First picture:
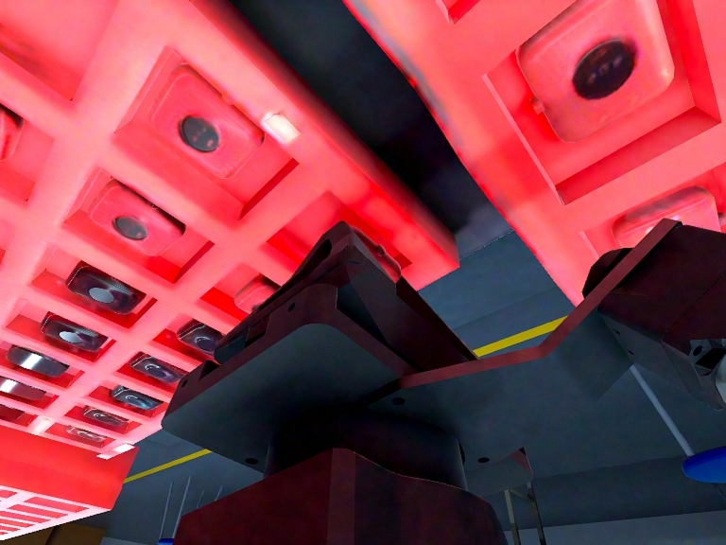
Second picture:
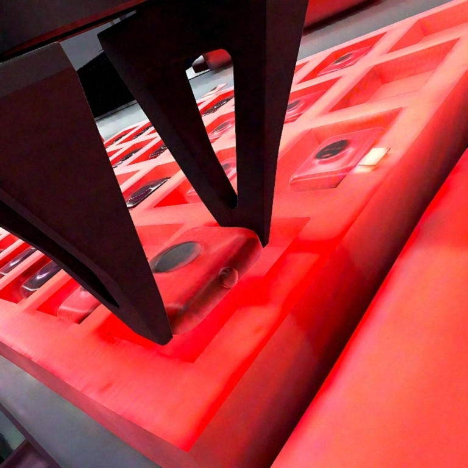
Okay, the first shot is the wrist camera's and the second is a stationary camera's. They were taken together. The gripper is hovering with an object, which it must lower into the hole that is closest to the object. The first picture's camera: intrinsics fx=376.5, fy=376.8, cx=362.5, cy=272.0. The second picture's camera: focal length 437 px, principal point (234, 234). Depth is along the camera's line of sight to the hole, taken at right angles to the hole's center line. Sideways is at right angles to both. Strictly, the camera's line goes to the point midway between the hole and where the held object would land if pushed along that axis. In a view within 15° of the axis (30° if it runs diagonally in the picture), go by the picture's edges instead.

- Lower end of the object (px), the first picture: (354, 262)
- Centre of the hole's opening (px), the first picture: (340, 252)
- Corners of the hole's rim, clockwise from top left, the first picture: (265, 241), (328, 188), (413, 262), (349, 300)
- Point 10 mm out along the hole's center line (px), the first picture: (338, 265)
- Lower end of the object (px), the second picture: (193, 283)
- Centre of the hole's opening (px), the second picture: (208, 276)
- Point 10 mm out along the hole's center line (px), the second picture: (193, 252)
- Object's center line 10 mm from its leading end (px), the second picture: (179, 258)
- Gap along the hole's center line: 4.0 mm
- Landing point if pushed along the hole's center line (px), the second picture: (200, 293)
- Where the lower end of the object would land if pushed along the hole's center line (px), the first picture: (355, 257)
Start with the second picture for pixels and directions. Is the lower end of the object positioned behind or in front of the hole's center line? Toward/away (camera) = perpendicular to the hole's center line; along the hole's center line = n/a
In front
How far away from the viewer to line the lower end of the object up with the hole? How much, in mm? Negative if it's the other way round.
6.6
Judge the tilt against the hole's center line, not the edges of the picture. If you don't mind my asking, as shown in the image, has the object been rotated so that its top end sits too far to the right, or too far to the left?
Its top end sits 5° too far to the right.
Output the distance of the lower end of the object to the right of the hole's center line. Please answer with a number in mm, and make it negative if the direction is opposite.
-5.2
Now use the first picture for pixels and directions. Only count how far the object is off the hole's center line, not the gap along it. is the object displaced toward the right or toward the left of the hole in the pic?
toward the right
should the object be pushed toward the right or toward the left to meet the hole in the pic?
toward the left
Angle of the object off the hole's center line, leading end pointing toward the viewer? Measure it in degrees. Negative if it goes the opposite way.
-5
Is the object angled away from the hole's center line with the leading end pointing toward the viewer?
No
